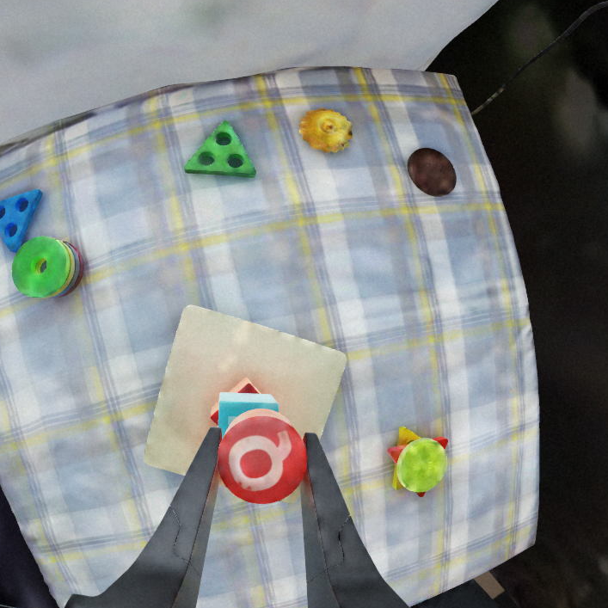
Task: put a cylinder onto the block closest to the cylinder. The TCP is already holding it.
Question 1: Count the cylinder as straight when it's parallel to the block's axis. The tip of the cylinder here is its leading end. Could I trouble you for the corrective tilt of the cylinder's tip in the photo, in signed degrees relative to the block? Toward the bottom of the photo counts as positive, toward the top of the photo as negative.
-5°

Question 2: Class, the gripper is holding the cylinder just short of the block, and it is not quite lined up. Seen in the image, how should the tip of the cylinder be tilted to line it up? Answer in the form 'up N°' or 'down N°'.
up 5°

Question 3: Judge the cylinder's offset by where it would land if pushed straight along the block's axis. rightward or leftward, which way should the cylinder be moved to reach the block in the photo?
leftward

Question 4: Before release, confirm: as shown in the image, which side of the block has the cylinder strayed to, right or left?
Right

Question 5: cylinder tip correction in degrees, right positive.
-4

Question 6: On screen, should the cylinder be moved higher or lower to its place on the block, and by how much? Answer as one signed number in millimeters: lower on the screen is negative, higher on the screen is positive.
-2.2 mm
